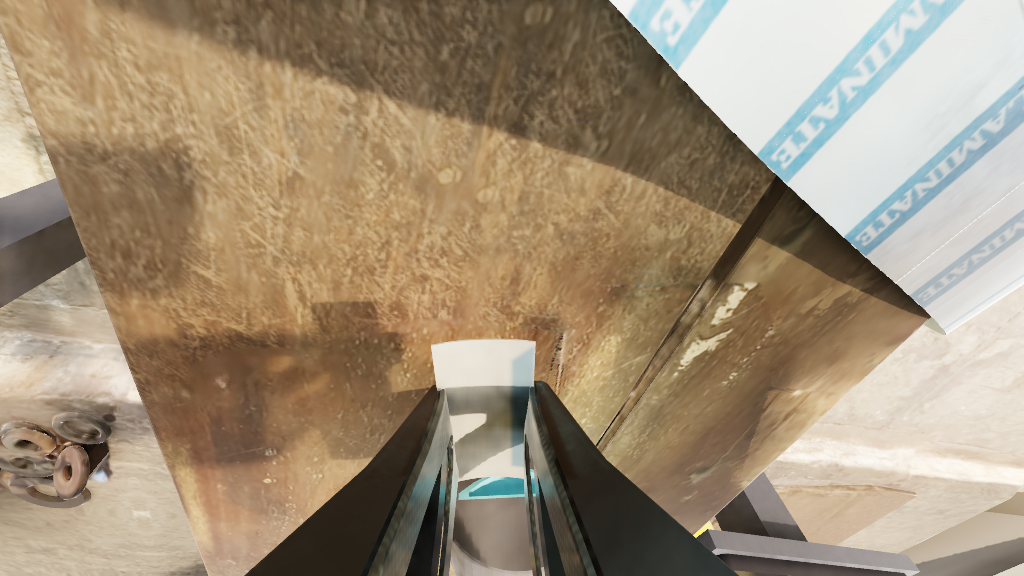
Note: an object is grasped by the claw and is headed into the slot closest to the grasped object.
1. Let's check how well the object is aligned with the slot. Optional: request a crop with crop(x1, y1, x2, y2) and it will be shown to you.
crop(370, 270, 640, 540)
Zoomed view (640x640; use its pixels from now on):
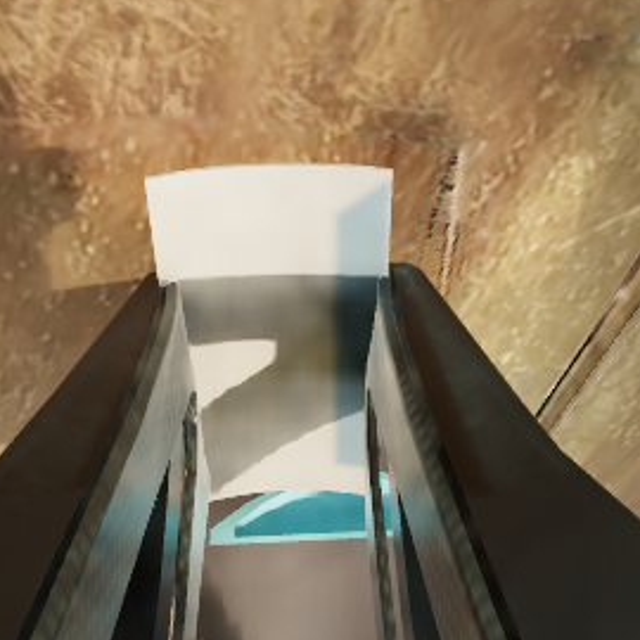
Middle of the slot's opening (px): [348, 502]
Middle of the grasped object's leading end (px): [284, 494]
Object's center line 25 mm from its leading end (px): [277, 353]
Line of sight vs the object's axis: 32°
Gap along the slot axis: 3.2 mm
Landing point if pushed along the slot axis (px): [284, 508]
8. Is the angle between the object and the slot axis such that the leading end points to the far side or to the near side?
Near side
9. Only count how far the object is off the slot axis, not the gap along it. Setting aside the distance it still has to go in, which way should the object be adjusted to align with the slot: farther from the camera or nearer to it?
Farther
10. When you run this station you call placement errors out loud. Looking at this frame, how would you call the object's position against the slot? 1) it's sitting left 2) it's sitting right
1
